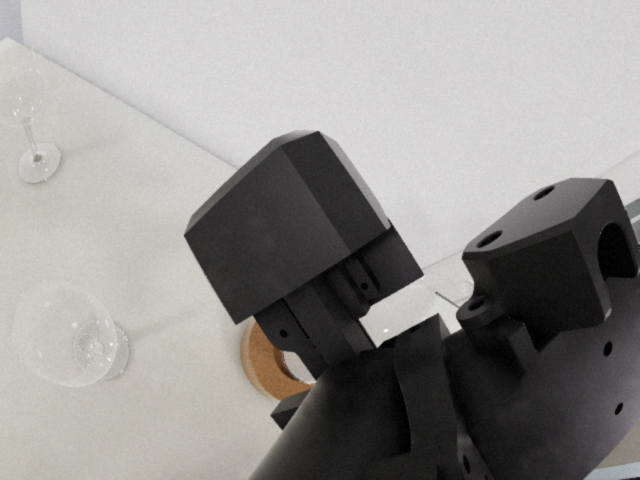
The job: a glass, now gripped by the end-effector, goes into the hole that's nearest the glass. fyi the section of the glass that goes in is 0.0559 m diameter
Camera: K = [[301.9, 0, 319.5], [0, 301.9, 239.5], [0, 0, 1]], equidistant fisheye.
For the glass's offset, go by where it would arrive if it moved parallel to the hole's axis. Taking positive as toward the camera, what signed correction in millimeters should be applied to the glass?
-7.3 mm
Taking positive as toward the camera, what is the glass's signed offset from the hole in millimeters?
+7.3 mm
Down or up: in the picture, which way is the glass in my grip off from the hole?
down
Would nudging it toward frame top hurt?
No
